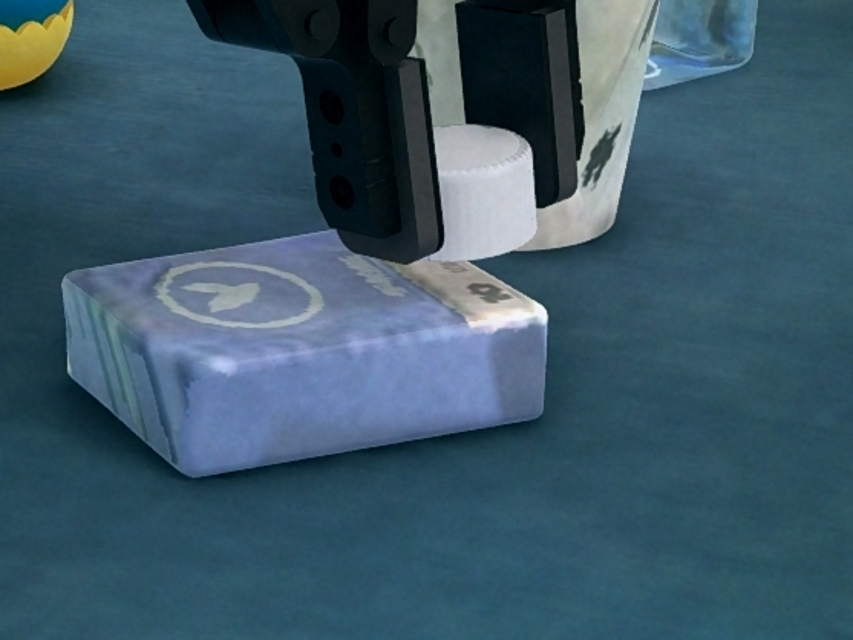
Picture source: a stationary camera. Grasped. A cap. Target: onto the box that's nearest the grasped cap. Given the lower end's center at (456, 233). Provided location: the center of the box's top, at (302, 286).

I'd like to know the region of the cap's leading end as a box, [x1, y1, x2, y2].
[377, 205, 537, 262]
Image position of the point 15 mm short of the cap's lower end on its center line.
(452, 157)
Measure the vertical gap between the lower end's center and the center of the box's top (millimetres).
8 mm
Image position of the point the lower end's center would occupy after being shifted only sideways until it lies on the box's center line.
(303, 244)
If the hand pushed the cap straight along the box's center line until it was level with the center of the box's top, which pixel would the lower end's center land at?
(454, 275)
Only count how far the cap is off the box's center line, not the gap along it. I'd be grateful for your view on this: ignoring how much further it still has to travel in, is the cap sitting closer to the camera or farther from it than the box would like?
farther
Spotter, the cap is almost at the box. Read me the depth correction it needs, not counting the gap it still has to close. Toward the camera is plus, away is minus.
+10 mm
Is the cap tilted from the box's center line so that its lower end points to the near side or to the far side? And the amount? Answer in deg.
far side, 1 deg
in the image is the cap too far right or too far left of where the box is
too far right
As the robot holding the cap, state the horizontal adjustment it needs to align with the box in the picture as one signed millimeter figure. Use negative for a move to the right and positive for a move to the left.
+28 mm
